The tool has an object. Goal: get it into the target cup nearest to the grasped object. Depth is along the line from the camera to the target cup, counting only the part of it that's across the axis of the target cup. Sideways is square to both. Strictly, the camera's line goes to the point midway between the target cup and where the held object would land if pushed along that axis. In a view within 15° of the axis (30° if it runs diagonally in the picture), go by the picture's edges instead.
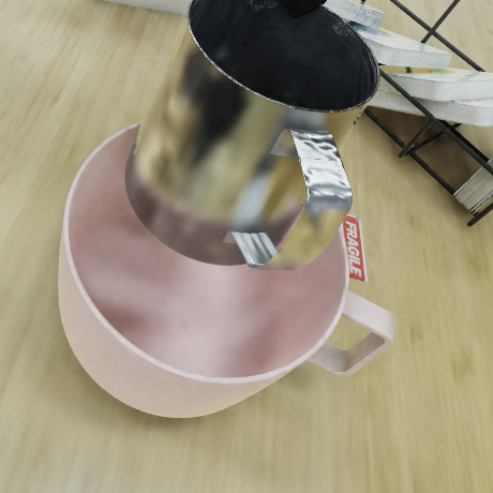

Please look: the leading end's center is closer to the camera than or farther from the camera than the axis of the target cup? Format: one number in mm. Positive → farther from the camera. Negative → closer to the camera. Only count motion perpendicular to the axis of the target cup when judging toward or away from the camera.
+12
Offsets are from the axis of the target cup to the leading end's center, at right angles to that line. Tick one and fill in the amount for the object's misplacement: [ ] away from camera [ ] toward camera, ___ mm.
Away from camera, 12 mm
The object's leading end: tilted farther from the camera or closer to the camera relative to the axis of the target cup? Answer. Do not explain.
Closer
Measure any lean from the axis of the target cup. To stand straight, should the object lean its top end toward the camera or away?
toward
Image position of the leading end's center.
[208, 189]
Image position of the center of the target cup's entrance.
[211, 226]
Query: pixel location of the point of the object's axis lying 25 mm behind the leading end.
[227, 153]
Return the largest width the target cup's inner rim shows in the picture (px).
292
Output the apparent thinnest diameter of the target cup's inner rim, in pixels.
242
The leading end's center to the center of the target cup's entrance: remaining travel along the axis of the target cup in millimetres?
5 mm
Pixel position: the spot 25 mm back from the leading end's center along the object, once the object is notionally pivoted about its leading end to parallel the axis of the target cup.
[226, 155]
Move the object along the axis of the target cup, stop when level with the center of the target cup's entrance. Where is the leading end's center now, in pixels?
[205, 196]
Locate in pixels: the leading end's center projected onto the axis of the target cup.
[215, 219]
